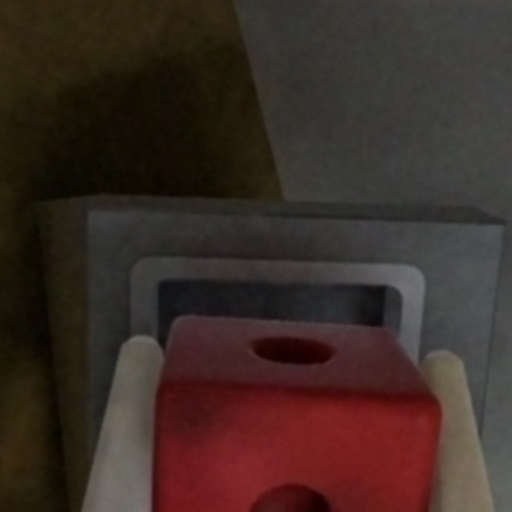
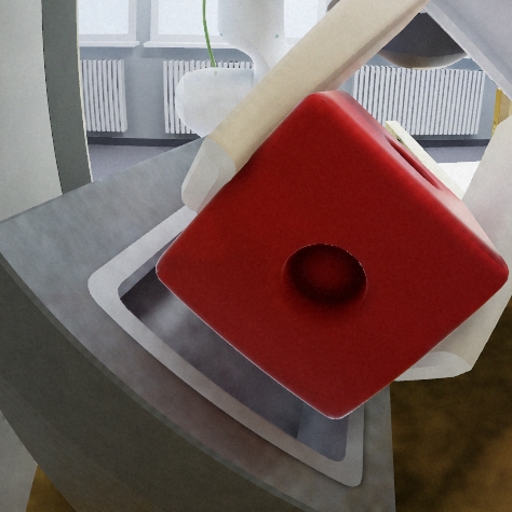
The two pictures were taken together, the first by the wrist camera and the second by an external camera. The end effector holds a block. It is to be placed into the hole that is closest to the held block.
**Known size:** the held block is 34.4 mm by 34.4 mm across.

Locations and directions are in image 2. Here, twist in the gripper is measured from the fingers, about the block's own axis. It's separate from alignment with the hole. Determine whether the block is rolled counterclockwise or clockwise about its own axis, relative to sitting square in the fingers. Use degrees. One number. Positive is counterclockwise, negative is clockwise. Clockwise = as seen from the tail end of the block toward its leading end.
-1
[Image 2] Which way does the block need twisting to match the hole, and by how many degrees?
Counterclockwise, 2°
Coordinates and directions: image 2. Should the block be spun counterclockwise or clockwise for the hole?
Counterclockwise
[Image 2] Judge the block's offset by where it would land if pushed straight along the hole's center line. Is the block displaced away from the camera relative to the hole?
Yes
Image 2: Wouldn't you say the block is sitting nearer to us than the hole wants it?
No
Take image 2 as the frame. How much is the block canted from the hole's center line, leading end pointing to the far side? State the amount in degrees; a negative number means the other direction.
-1
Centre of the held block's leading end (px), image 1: (275, 422)
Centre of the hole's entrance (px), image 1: (273, 401)
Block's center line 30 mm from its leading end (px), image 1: (288, 509)
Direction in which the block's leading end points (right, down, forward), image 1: [-0.03, -0.30, 0.95]
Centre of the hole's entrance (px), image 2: (261, 319)
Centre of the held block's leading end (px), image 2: (267, 305)
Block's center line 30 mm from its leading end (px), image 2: (392, 183)
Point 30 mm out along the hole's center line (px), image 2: (390, 196)
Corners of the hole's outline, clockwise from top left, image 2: (110, 292), (211, 205), (355, 327), (344, 467)
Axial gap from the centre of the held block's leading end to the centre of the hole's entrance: 0.10 cm
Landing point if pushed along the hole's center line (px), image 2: (263, 308)
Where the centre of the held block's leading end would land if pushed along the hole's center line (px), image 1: (275, 419)
